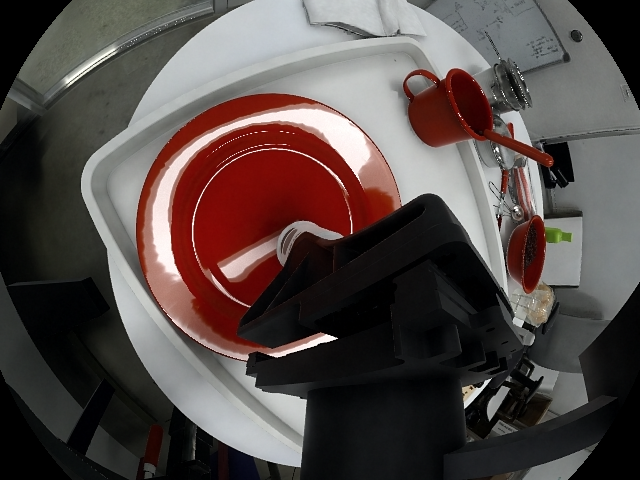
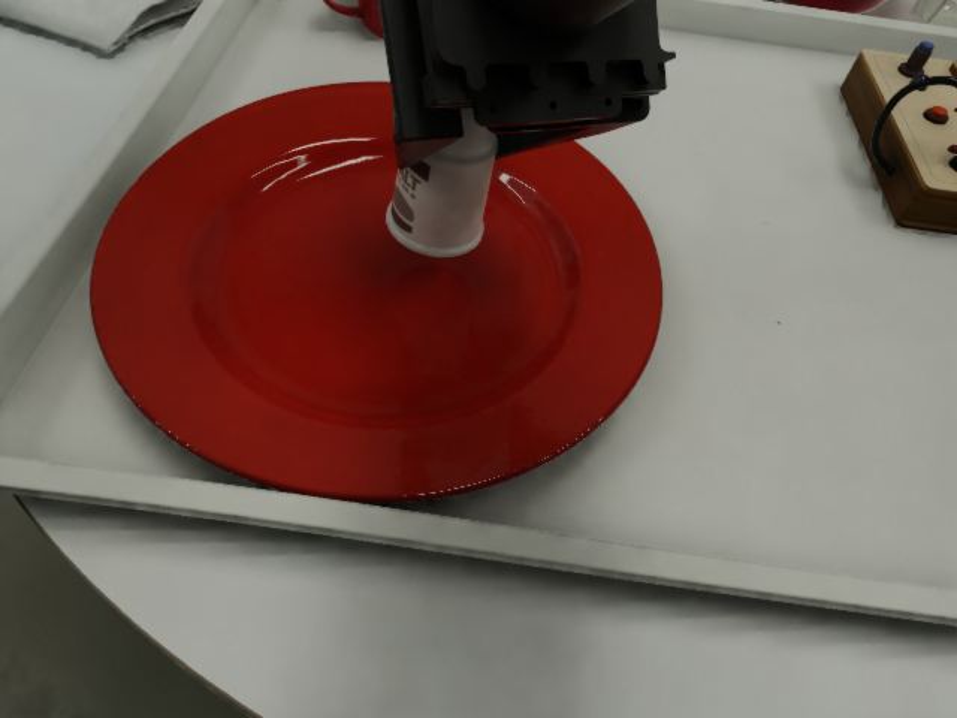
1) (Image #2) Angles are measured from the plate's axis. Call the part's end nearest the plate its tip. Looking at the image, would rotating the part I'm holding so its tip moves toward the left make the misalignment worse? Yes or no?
Yes

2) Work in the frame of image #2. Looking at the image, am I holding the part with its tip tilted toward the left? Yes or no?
Yes

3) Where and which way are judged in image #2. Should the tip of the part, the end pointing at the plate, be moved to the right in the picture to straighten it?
Yes

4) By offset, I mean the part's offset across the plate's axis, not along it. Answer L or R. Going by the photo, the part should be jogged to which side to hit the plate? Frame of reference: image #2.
L

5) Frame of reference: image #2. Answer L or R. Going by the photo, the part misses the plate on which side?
R

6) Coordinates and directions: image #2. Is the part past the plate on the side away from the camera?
Yes

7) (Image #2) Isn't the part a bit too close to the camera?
No

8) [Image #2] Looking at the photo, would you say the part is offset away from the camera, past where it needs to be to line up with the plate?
Yes

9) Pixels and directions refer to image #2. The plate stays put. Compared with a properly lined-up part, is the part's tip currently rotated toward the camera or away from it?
The tip is rotated 2° toward the camera.

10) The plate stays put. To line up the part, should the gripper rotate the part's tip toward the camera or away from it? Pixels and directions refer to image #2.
Rotate the tip 2° away from the camera.
